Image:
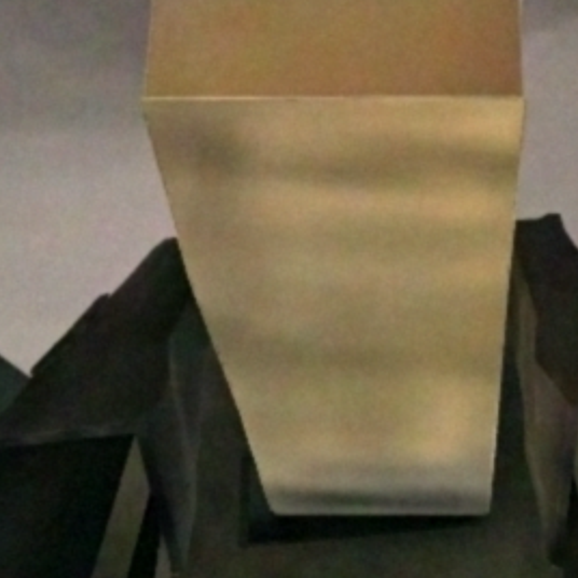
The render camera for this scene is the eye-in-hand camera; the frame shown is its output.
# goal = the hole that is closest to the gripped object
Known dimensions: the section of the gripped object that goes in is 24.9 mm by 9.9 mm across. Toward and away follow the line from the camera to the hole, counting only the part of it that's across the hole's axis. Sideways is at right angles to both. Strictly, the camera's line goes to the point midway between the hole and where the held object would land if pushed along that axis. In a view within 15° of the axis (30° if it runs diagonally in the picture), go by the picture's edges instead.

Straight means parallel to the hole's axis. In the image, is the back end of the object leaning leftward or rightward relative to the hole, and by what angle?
Rightward, 7°
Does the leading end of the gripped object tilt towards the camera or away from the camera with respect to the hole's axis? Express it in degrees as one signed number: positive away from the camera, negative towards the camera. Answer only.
7
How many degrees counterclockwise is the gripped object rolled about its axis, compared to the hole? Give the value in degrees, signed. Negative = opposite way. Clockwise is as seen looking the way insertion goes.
-2
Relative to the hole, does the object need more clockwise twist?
No.
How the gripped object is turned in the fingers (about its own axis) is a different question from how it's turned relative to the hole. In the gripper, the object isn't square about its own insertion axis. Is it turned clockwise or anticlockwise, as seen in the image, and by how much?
clockwise, 2°
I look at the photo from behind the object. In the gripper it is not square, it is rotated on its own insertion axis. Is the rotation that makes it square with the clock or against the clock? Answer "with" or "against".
against
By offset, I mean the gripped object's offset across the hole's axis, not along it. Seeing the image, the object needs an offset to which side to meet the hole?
The left
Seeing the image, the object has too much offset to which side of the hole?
The right
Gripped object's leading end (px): [380, 474]
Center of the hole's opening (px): [357, 488]
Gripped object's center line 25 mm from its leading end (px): [371, 377]
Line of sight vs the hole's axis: 29°
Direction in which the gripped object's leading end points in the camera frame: [0.07, 0.54, 0.84]
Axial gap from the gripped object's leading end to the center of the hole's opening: 0.003 m
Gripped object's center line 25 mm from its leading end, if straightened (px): [332, 362]
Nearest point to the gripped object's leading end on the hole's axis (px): [352, 477]
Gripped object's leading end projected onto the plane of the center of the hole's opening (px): [385, 485]
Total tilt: 10°
